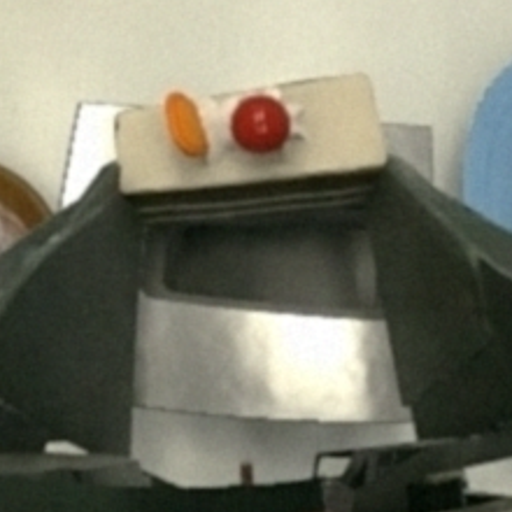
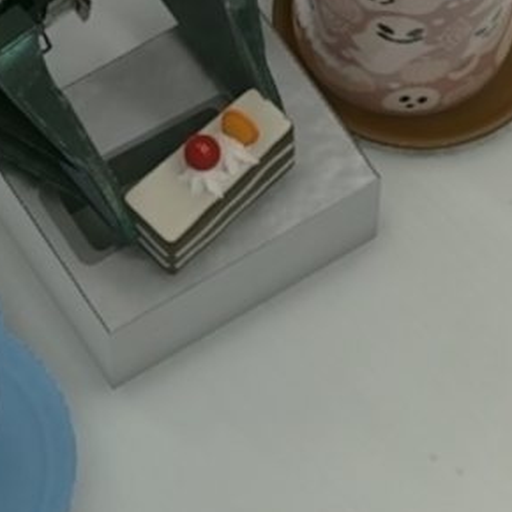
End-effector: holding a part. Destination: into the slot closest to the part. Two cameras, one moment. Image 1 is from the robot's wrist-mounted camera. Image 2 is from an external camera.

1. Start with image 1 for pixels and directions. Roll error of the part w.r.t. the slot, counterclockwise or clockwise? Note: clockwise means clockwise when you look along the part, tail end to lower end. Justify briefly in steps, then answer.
Across its lower end, its midline runs from (140, 190) to (354, 165)
Matched to the slot, that would run from (141, 169) to (356, 186)
So it's rolled about 12° counterclockwise
Answer: Counterclockwise
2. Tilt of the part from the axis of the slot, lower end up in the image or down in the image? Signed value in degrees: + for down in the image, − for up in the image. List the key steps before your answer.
Lower end at (248, 178)
50 mm back along its center line: (248, 106)
If it were straight, that would be at (244, 111)
The difference has a component of 4.7 px up in the image
At about 4.31 px/mm, that's 4.7 / 4.31 = 1.1 mm
Its tail end leans asin(1.1 / 50) = 1° that way, so its lower end points down in the image
Answer: 1
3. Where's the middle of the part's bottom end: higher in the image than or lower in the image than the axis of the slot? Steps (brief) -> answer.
Lower end at (248, 178), slot at (281, 256)
Gap along the axis ≈ 6.1 mm
Pushed straight in, it lands at (248, 184)
Its miss has a component of 71.6 px up in the image
Scale that way ≈ 3.24 px/mm
Offset = 71.6 / 3.24 = 22.1 mm
Answer: Higher
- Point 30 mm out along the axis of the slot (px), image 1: (285, 237)
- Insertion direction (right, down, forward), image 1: [-0.03, 0.39, 0.92]
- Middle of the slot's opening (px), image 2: (154, 176)
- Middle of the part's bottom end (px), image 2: (211, 199)
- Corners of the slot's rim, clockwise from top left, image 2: (52, 190), (211, 100), (256, 164), (96, 254)
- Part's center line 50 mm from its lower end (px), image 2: (210, 144)
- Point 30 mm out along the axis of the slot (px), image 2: (153, 141)
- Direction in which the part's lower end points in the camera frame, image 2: [-0.06, 0.37, 0.93]
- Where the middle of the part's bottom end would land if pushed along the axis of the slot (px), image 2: (211, 206)
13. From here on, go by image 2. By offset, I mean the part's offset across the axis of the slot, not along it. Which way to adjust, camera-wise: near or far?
Far.
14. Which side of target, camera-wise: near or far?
Near.
